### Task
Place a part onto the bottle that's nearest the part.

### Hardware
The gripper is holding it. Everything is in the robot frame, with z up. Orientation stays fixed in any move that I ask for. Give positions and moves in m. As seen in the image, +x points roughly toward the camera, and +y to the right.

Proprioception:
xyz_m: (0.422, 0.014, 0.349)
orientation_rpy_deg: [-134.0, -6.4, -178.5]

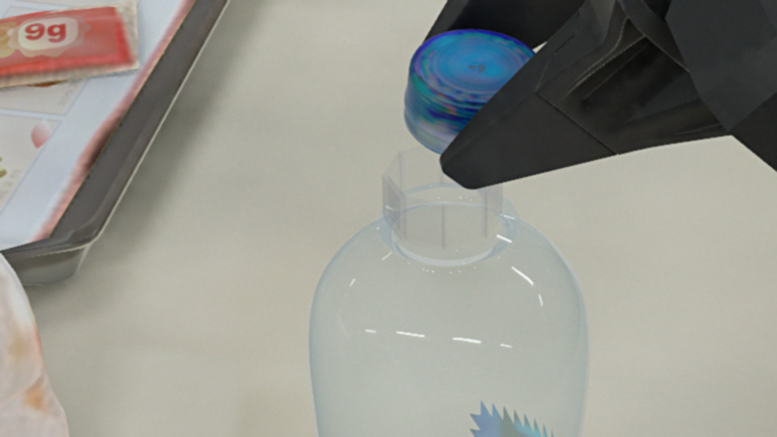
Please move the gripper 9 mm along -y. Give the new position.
(0.422, 0.005, 0.349)

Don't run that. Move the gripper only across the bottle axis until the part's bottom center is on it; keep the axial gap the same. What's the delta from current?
(0.014, -0.009, 0.000)
